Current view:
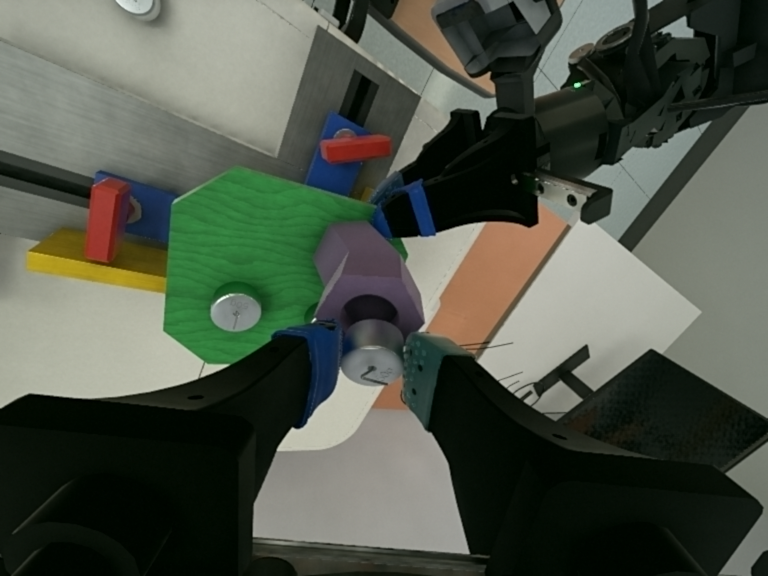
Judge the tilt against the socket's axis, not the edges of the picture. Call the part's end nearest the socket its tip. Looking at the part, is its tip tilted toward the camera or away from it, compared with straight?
toward
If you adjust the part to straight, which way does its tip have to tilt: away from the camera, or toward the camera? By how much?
Away from the camera, 10 degrees
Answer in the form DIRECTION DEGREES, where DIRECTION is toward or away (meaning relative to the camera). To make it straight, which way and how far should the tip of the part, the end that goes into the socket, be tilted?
away 10
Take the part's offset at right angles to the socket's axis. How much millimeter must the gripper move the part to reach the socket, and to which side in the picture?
3 mm to the left
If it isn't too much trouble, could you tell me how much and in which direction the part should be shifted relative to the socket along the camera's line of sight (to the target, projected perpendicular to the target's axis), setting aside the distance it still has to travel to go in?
6 mm toward the camera
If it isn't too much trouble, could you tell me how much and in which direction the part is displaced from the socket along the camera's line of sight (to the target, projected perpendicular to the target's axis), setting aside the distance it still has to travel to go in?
6 mm away from the camera
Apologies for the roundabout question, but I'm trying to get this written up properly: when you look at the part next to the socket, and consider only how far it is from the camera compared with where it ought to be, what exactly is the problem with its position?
It's too far from the camera
